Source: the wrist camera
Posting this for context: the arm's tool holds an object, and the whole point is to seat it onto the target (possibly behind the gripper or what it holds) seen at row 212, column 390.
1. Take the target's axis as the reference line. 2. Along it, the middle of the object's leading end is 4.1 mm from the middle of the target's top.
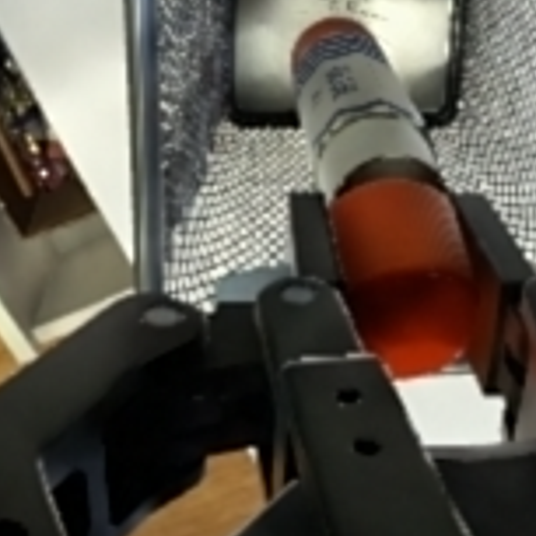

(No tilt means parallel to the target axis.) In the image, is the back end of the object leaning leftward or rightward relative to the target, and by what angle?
Leftward, 4°
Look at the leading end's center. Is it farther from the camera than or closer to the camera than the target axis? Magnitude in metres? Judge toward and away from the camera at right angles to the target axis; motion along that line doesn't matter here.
0.0030 m farther
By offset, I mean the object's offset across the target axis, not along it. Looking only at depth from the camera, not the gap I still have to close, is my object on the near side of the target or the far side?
It's on the far side.
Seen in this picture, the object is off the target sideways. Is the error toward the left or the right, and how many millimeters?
Toward the left, 2.2 mm
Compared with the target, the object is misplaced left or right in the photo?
Left
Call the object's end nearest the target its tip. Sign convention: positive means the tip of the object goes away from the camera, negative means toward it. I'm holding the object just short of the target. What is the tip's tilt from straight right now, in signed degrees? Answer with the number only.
-9
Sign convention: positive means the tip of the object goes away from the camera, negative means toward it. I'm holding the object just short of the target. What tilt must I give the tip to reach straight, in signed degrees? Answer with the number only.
9
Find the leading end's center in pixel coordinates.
(387, 239)
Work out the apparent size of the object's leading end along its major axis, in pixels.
146
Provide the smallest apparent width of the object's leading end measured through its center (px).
113
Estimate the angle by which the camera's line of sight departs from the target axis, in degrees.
28
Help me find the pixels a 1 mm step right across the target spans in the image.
5.3
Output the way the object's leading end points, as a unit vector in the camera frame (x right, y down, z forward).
[-0.01, -0.44, 0.90]
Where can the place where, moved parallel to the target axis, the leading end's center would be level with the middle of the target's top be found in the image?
(383, 229)
